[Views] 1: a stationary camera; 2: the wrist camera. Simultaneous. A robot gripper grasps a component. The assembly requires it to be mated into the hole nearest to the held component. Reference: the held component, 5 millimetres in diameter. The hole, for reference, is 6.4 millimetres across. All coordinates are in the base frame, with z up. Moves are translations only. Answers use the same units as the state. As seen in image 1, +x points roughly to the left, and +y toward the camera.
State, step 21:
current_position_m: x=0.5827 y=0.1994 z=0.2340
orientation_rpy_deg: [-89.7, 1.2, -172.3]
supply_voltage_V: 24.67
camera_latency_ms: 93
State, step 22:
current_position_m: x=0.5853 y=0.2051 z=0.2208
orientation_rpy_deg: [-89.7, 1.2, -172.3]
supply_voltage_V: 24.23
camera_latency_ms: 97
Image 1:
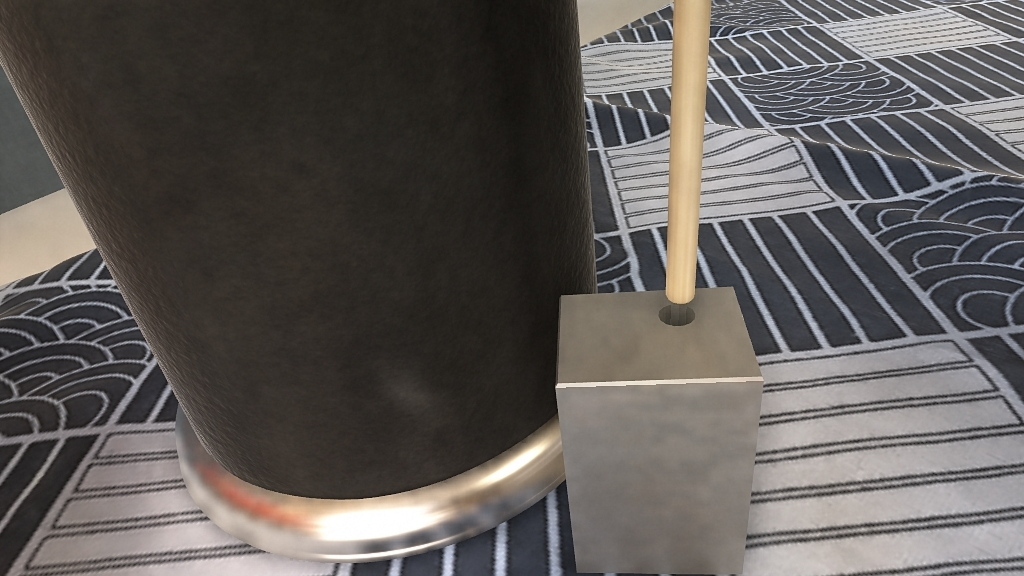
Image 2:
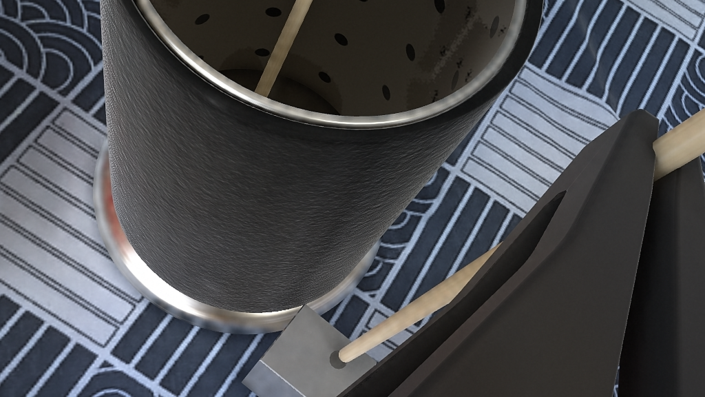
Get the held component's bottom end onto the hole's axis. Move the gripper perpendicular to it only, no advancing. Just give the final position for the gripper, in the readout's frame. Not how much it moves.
x=0.5861 y=0.2070 z=0.2208
